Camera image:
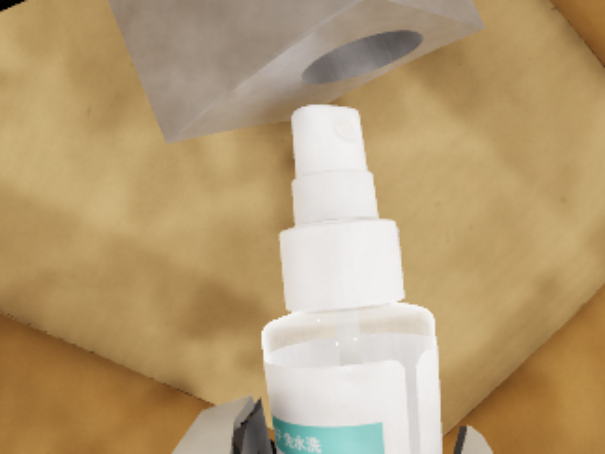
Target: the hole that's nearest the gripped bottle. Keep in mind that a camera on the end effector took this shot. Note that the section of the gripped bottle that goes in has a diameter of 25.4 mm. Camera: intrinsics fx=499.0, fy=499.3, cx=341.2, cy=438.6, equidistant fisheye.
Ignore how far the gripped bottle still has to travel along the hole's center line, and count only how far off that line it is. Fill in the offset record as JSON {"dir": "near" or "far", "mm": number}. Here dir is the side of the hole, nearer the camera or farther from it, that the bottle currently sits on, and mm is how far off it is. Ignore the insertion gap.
{"dir": "far", "mm": 6}

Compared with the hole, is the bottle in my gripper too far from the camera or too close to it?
It's too far from the camera.

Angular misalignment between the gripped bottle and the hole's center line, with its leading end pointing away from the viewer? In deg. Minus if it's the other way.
+7

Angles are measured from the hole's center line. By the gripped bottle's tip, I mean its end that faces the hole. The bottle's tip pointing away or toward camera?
away

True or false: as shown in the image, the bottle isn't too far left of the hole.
False
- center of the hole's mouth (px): (362, 58)
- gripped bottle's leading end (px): (324, 111)
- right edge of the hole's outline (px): (423, 39)
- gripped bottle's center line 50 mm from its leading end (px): (347, 326)
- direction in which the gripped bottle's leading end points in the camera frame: [-0.10, -0.93, -0.34]
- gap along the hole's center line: 7 mm
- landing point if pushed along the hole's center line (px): (313, 84)
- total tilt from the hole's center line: 16 degrees
